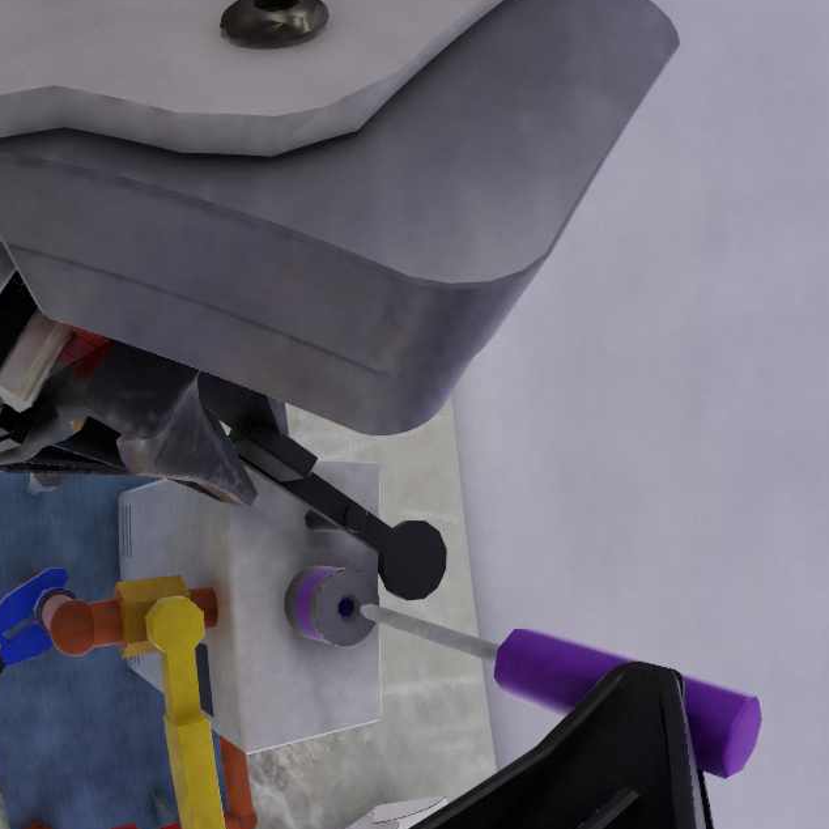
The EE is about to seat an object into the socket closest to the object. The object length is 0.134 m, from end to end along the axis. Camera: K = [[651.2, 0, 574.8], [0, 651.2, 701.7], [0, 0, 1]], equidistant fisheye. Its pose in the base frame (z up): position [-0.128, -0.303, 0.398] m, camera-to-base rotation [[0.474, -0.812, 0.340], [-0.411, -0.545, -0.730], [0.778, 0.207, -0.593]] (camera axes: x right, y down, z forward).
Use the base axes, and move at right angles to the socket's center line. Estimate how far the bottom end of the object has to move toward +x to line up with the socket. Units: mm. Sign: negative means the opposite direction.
2.4

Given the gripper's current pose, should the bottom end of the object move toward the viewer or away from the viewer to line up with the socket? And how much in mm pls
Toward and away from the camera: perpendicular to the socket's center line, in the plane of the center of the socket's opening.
5.7 mm away

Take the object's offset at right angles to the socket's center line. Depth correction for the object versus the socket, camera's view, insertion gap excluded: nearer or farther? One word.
farther

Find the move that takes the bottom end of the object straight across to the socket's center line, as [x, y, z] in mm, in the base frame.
[2.4, -5.2, 0.0]

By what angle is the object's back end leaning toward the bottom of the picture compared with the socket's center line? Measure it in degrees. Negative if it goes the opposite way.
4

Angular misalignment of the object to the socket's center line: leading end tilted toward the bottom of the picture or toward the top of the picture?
Up

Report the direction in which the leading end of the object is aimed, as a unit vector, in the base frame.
[0.05, 0.07, -1.00]

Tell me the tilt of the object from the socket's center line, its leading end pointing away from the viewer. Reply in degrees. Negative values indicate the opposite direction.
-2

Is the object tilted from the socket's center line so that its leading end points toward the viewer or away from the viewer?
Toward
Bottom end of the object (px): (363, 609)
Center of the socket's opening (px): (348, 608)
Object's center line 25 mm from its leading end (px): (408, 624)
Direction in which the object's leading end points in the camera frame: [-0.78, -0.28, 0.56]
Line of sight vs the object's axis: 36 degrees
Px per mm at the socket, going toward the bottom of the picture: 2.8
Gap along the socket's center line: 18.3 mm
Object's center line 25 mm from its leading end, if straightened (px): (407, 617)
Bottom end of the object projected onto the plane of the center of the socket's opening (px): (335, 603)
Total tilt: 5 degrees
